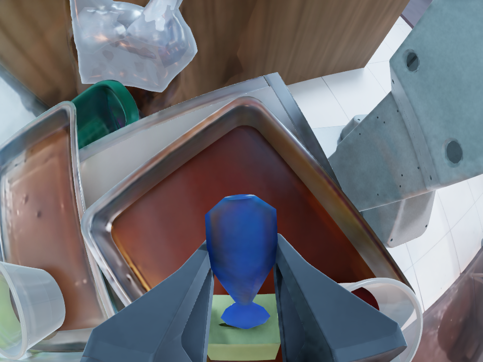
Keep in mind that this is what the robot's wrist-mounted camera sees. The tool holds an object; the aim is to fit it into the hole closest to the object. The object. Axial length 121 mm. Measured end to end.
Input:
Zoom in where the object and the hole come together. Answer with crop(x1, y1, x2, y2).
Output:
crop(170, 182, 350, 362)
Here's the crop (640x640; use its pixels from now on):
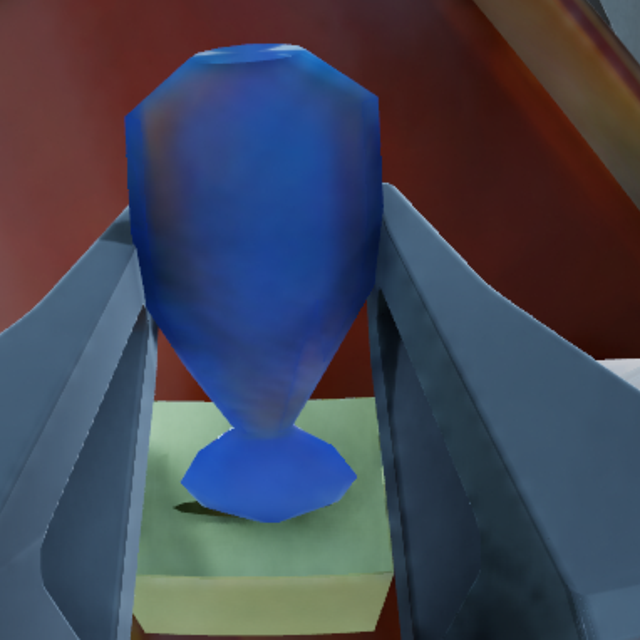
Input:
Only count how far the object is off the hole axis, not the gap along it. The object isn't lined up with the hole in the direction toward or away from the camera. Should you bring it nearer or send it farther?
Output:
Farther
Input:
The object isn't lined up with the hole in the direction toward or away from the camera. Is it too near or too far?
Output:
Too near
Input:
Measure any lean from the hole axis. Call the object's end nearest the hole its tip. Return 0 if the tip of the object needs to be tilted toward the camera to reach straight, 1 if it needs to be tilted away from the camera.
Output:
0
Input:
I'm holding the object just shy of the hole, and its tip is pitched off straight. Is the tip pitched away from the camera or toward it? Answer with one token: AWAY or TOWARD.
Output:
AWAY
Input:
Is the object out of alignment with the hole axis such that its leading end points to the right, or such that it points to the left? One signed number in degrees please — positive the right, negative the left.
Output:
0
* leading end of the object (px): x=270, y=516
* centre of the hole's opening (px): x=255, y=506
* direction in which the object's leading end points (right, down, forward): [0.03, 0.84, 0.54]
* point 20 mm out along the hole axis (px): x=251, y=467
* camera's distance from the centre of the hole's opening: 18.5 cm
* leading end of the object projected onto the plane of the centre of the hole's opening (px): x=271, y=518
